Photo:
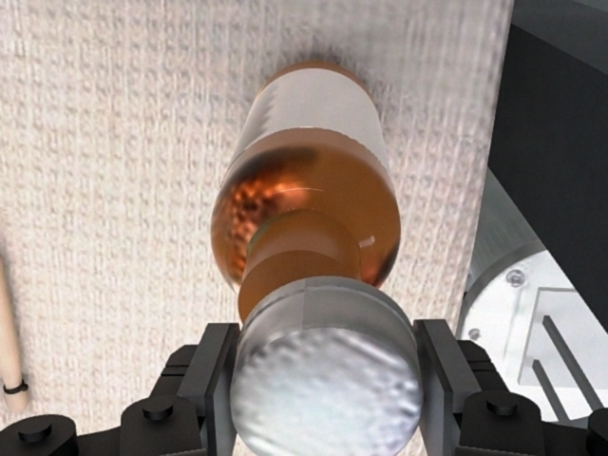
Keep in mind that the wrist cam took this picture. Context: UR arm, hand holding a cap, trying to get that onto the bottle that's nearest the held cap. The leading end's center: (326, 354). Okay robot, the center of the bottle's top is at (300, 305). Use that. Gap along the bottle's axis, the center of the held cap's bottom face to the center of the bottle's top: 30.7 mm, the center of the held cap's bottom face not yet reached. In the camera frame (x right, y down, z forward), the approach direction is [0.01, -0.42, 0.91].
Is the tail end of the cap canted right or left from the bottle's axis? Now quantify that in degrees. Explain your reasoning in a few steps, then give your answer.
Leading end at (326, 354)
10 mm back along its center line: (327, 381)
If it were straight, that would be at (328, 381)
The difference has a component of 0.3 px left
At about 4.67 px/mm, that's 0.3 / 4.67 = 0.1 mm
Its tail end leans asin(0.1 / 10) = 1° that way, so its leading end points right
Answer: 1 degree left
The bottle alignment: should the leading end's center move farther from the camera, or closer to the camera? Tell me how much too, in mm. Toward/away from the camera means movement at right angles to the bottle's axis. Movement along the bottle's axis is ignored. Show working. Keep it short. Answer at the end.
Leading end at (326, 354), bottle at (300, 305)
Gap along the axis ≈ 30.7 mm
Pushed straight on, it lands at (324, 286)
Its miss has a component of 18.7 px closer to the camera
Scale that way ≈ 3.2 px/mm
Offset = 18.7 / 3.2 = 5.8 mm
Answer: 5.8 mm farther
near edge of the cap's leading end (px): (326, 275)
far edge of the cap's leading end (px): (326, 425)
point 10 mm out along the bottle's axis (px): (299, 326)
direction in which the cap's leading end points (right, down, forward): [0.01, -0.41, 0.91]
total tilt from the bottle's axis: 1 degree
